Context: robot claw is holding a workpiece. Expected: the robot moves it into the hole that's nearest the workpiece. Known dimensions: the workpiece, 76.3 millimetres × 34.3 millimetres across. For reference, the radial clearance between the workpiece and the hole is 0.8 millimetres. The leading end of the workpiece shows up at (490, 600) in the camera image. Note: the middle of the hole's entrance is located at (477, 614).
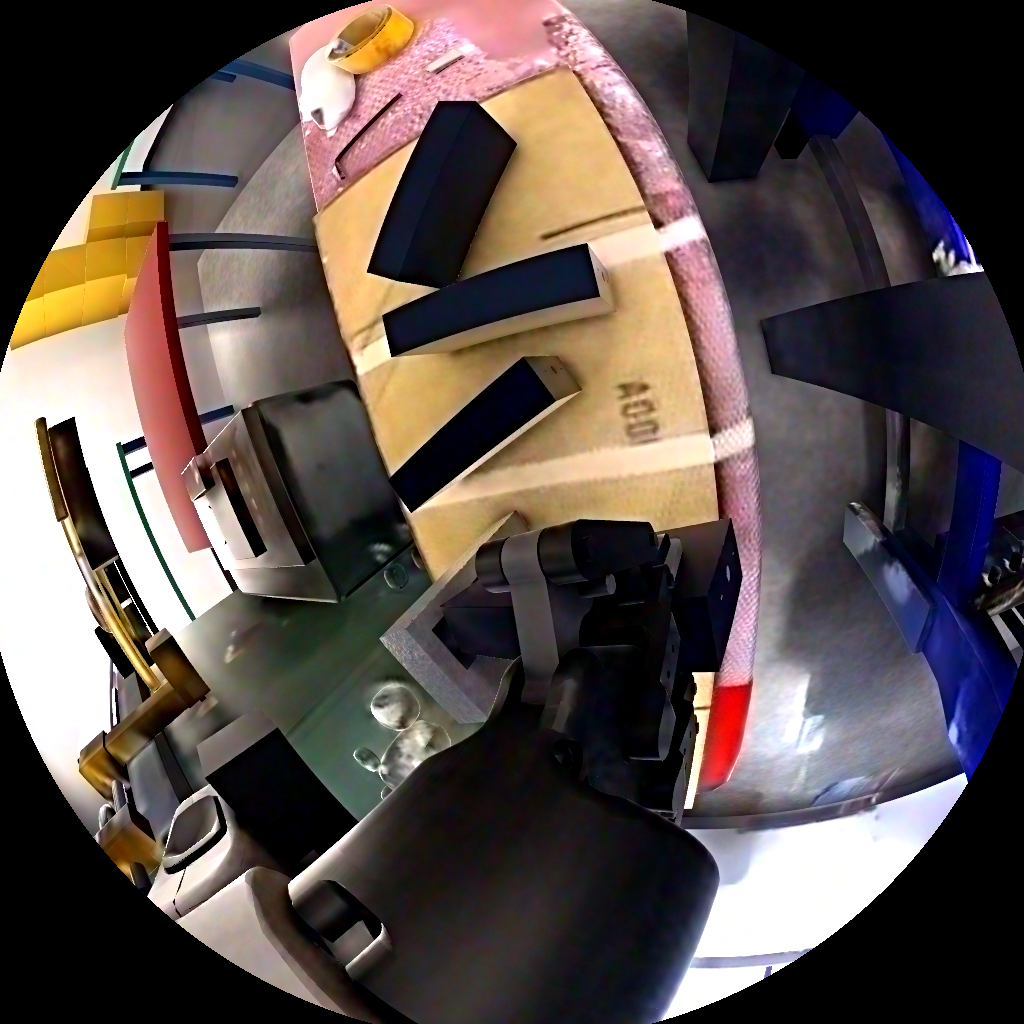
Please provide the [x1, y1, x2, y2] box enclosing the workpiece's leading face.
[438, 554, 531, 652]
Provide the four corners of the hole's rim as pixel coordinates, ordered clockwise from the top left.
(486, 565), (513, 600), (467, 670), (431, 630)
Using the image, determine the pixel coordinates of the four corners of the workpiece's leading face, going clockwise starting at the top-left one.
(438, 606), (515, 554), (531, 595), (461, 652)
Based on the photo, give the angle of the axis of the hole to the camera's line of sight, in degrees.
45°
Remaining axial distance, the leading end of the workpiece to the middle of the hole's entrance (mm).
15.0 mm
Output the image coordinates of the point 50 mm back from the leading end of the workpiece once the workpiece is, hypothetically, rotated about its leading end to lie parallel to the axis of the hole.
(546, 575)
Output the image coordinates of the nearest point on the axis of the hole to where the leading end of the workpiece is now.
(492, 608)
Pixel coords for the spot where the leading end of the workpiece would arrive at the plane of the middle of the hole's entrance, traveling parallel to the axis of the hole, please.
(475, 606)
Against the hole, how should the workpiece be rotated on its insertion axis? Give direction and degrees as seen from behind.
Anticlockwise 9°
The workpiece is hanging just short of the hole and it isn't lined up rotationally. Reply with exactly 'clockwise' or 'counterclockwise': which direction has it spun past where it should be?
clockwise
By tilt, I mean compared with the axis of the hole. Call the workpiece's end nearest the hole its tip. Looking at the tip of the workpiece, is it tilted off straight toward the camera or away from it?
Away
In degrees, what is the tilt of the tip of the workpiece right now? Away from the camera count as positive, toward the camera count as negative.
+8°
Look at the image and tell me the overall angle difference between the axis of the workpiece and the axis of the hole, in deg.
17°
